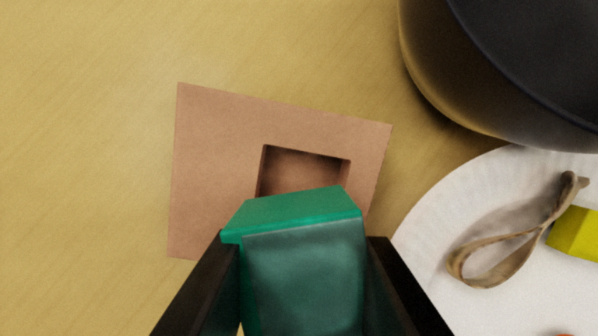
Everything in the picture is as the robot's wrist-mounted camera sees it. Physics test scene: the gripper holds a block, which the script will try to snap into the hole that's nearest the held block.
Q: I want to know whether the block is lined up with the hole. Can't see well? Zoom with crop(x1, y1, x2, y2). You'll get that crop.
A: crop(180, 46, 470, 336)
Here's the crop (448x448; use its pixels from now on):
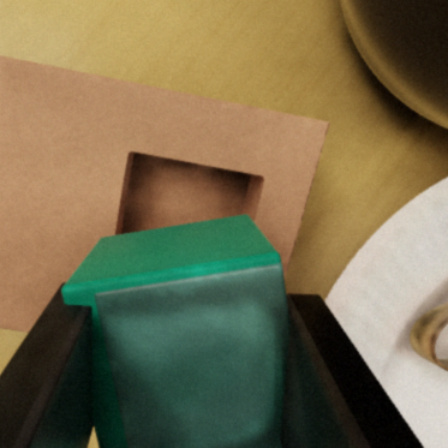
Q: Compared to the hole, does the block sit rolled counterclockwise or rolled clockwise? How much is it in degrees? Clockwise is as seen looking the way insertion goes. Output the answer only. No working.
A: counterclockwise, 20 degrees
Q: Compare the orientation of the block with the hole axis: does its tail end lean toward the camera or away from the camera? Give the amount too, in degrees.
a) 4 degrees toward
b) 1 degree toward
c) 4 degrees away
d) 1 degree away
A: a
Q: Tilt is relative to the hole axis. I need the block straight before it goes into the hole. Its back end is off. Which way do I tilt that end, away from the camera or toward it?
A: Away from the camera.
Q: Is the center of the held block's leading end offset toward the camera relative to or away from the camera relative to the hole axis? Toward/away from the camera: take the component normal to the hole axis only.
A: away
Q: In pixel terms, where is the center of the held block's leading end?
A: (186, 297)
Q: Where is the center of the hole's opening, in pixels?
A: (184, 231)
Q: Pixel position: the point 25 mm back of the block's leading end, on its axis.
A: (188, 375)
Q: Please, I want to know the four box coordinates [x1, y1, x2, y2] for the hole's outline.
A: [107, 150, 266, 302]
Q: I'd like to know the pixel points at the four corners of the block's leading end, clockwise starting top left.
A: (99, 236), (248, 212), (268, 355), (129, 376)
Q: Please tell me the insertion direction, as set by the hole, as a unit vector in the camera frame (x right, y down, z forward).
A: [-0.02, -0.23, 0.97]
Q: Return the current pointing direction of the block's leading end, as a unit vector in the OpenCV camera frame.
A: [0.00, -0.16, 0.99]
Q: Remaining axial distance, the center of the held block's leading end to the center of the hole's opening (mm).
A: 18 mm
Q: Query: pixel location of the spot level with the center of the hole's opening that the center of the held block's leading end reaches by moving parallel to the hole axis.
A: (184, 262)
